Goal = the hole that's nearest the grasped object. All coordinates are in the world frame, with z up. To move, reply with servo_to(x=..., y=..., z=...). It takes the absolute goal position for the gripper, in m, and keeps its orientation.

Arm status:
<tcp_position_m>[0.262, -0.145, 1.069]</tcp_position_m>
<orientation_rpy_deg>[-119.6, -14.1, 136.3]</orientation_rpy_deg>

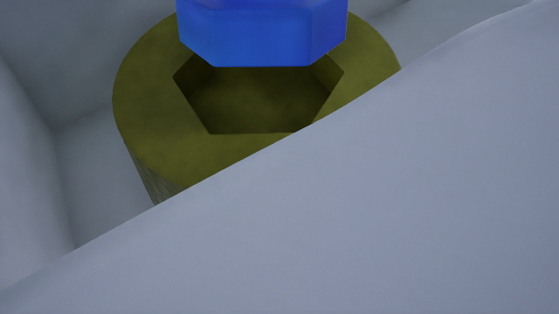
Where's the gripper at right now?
[0.262, -0.145, 1.069]
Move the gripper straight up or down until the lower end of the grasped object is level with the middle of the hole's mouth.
servo_to(x=0.262, y=-0.145, z=1.057)
